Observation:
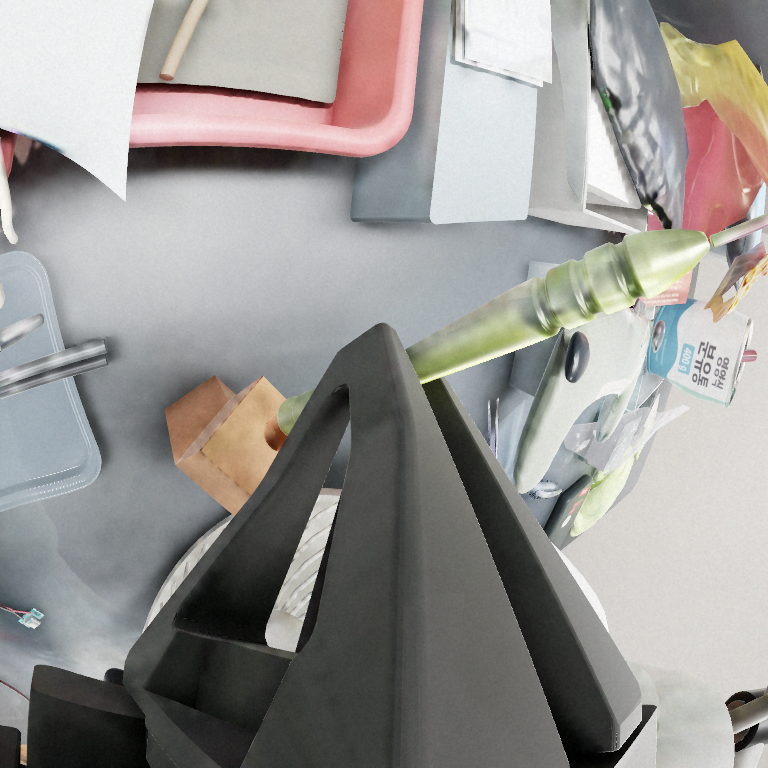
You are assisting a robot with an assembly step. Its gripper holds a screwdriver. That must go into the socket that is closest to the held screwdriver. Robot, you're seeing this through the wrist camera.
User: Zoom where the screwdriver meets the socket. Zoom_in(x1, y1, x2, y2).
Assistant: zoom_in(210, 370, 340, 500)
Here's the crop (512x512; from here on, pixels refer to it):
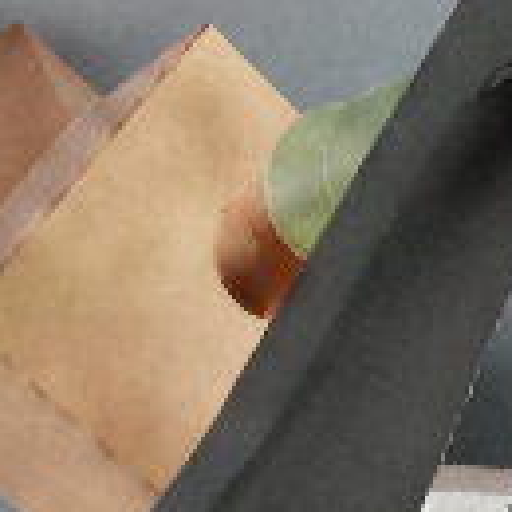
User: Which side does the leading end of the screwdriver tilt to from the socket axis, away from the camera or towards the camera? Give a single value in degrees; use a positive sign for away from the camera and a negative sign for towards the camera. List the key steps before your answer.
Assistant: If it were straight, the screwdriver would be seen about 33° from end-on
It's seen about 34° from end-on
Its tail end leans 34 - 33 = 1° away from the camera, so its leading end points towards the camera
Final answer: -1
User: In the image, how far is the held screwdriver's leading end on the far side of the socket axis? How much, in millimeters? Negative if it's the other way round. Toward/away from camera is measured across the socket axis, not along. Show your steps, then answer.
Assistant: Leading end at (322, 194), socket at (279, 248)
Gap along the axis ≈ 15.0 mm
Pushed straight in, it lands at (225, 238)
Its miss has a component of 45.1 px towards the camera
Scale that way ≈ 11.18 px/mm
Offset = 45.1 / 11.18 = 4.0 mm
Final answer: -4.0
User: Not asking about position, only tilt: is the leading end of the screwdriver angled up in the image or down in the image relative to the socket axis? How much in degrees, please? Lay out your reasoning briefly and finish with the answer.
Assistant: Leading end at (322, 194)
10 mm back along its center line: (403, 158)
If it were straight, that would be at (401, 158)
The difference has a component of 1.0 px down in the image
At about 15.9 px/mm, that's 1.0 / 15.9 = 0.1 mm
Its tail end leans asin(0.1 / 10) = 1° that way, so its leading end points up in the image
Final answer: up, 1 degree
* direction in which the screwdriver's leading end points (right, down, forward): [-0.69, 0.29, 0.66]
